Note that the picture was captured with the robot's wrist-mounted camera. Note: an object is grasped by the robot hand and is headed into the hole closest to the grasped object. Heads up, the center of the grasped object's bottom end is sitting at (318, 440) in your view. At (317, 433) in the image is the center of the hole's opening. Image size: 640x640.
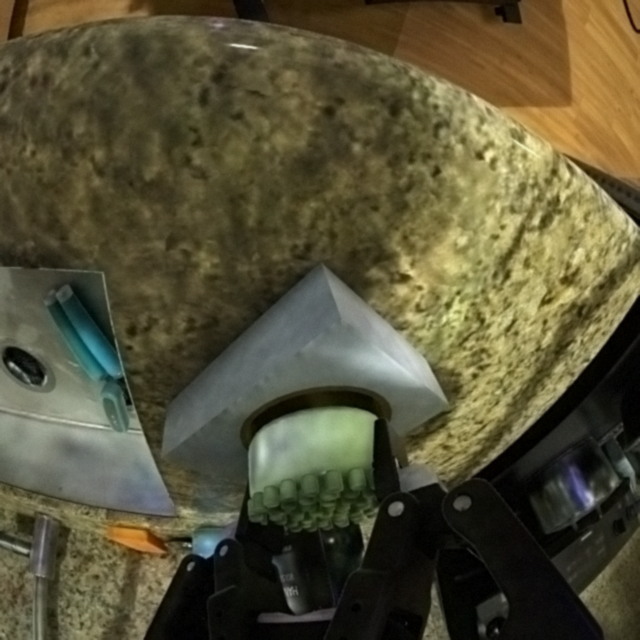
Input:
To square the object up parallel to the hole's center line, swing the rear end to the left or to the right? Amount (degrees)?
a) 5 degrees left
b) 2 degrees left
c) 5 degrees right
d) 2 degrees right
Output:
d
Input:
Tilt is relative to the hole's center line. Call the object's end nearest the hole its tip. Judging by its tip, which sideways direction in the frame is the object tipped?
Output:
Right
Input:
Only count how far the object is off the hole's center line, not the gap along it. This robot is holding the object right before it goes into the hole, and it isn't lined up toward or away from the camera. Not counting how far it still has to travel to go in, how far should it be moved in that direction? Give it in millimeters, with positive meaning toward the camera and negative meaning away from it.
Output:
+3 mm
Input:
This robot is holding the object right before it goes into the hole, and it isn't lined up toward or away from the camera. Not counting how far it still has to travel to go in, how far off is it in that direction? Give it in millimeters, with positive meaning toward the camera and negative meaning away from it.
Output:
-3 mm
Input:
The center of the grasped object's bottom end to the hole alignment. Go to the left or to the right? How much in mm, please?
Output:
0 mm
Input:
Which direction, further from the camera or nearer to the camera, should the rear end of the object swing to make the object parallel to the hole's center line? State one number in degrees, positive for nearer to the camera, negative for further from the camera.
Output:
0
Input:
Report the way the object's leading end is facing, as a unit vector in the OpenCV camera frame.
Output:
[-0.15, -0.64, 0.76]
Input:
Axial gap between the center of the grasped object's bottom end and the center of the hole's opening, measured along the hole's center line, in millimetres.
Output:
2 mm
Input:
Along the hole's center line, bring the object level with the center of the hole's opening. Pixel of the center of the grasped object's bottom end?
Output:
(317, 436)
